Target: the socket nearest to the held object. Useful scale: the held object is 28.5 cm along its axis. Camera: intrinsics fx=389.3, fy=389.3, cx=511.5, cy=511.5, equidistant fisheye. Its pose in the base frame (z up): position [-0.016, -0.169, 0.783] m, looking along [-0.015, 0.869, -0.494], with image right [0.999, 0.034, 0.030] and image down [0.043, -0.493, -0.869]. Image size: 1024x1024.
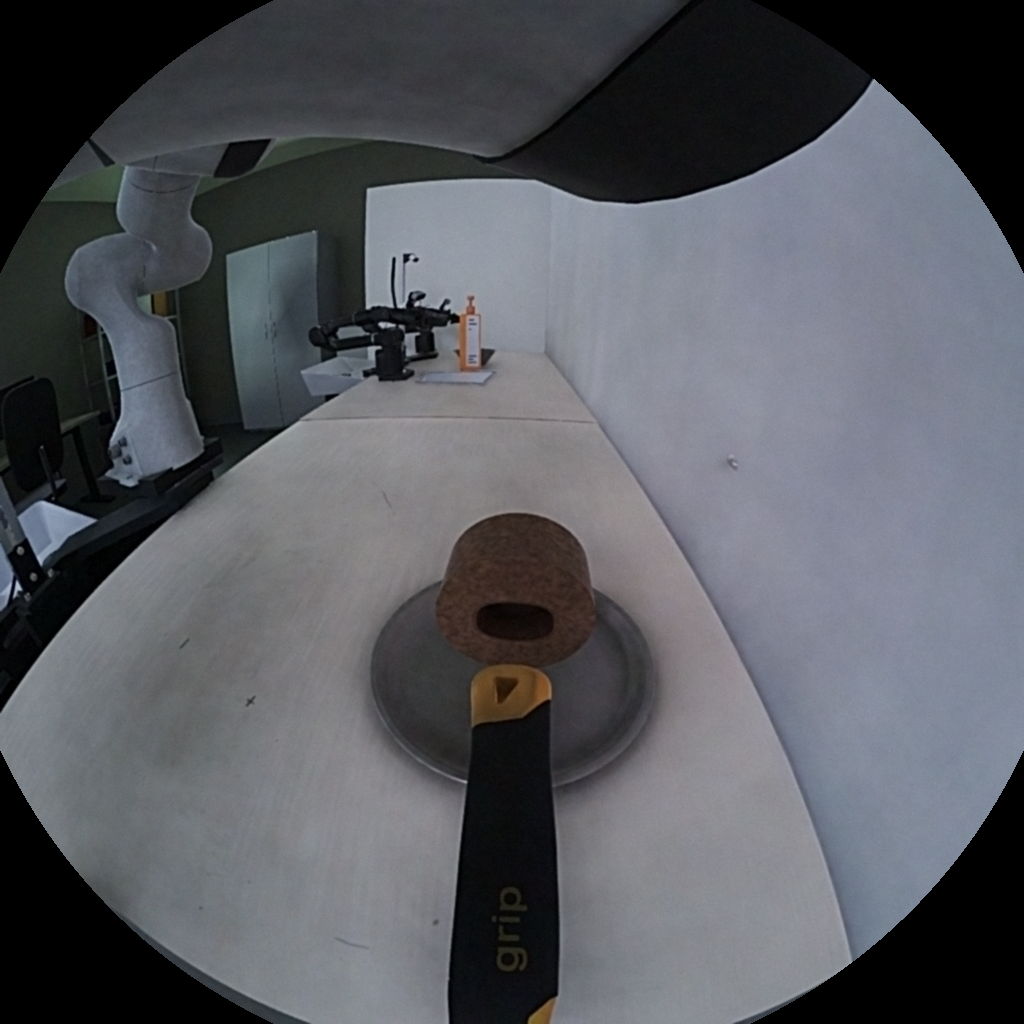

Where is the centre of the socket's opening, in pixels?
(514, 622)
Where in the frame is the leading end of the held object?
(511, 676)
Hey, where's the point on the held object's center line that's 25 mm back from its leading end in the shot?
(509, 717)
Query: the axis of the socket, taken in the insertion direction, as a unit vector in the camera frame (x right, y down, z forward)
[0.05, -0.49, 0.87]
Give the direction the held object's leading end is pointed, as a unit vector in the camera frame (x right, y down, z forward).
[0.03, -0.40, 0.92]
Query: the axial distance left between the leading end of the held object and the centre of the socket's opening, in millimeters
29.3
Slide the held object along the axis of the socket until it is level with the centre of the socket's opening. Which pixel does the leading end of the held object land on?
(514, 632)
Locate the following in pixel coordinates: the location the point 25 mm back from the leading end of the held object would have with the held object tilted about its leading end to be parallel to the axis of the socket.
(508, 720)
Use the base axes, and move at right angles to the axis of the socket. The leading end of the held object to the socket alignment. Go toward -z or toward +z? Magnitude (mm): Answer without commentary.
7.7 mm +z
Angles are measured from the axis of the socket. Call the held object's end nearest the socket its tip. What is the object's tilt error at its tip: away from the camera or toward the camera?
The tip is off by 6° away from the camera.
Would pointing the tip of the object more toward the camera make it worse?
No
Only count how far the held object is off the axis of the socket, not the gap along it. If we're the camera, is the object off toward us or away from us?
away from us
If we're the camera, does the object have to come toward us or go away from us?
toward us
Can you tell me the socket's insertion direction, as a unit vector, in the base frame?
[0.02, 1.00, 0.00]
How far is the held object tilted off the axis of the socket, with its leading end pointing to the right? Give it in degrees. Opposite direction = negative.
-1
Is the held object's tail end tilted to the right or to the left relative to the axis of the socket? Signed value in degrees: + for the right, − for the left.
1
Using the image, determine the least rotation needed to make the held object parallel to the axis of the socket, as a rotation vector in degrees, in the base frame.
[6, 0, -1]
